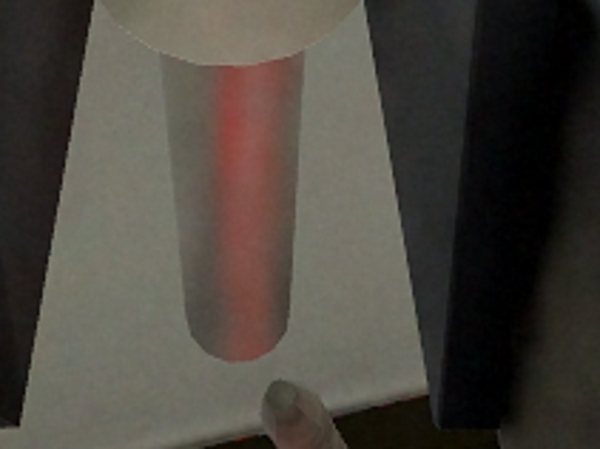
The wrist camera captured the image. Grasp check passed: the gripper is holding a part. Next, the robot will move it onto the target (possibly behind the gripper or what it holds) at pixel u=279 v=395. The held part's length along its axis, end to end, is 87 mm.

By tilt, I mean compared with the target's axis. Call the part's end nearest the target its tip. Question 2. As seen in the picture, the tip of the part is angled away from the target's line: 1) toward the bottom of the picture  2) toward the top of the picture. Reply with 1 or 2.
1

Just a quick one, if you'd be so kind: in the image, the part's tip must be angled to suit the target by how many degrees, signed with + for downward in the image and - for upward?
-9°

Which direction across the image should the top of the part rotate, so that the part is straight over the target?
Left

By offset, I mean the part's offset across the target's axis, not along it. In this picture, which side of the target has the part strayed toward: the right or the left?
It has strayed toward the left.

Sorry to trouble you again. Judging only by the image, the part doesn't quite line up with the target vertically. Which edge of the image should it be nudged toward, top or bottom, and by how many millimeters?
Bottom, 4.1 mm

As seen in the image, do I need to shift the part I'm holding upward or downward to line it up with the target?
downward

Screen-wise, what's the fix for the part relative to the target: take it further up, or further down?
Take it further down on the screen.
